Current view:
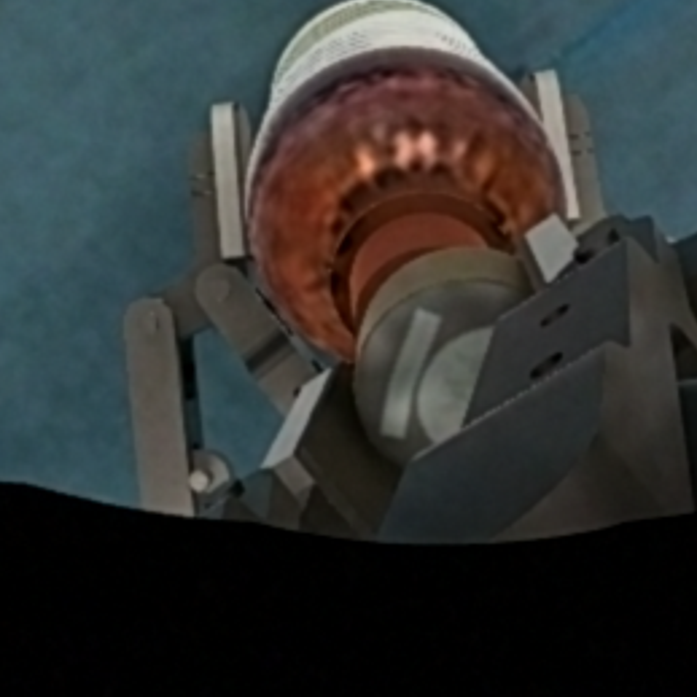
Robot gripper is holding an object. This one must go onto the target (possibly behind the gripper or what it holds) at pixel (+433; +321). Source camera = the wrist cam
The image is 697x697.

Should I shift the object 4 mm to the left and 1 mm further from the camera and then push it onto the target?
No. Swing the object's back end 4 deg to the right and 10 deg further from the camera, pivoting on its leading end. Then make that move, and push it straight on.
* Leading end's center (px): (468, 351)
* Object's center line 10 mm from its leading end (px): (469, 374)
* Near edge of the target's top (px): (413, 248)
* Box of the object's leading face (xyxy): [359, 245, 577, 451]
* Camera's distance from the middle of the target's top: 16.0 cm
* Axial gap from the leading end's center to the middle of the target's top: 15 mm
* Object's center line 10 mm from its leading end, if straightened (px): (478, 384)
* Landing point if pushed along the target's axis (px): (455, 309)
